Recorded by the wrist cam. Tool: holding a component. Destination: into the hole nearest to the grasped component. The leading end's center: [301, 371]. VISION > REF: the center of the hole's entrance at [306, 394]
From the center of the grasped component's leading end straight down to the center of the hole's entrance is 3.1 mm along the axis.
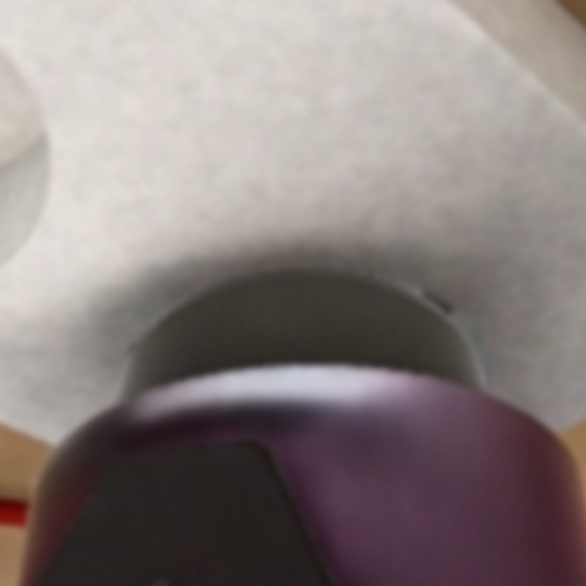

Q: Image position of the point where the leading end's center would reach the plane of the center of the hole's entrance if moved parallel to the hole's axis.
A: [300, 353]
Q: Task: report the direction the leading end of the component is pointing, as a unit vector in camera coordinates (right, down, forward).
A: [0.00, -0.80, 0.59]
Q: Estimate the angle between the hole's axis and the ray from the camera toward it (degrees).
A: 56°
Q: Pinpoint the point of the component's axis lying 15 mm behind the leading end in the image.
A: [301, 467]
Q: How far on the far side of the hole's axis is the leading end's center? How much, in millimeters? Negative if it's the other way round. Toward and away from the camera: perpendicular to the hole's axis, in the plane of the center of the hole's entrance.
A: -10.2
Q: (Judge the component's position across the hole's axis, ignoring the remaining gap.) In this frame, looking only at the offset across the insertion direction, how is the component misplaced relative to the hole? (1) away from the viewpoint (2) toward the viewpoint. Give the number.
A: 2
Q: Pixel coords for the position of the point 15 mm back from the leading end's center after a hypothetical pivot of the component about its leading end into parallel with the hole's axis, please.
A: [303, 467]
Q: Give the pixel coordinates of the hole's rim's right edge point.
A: [492, 389]
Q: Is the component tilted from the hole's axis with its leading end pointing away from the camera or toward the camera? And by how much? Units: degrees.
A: 0°
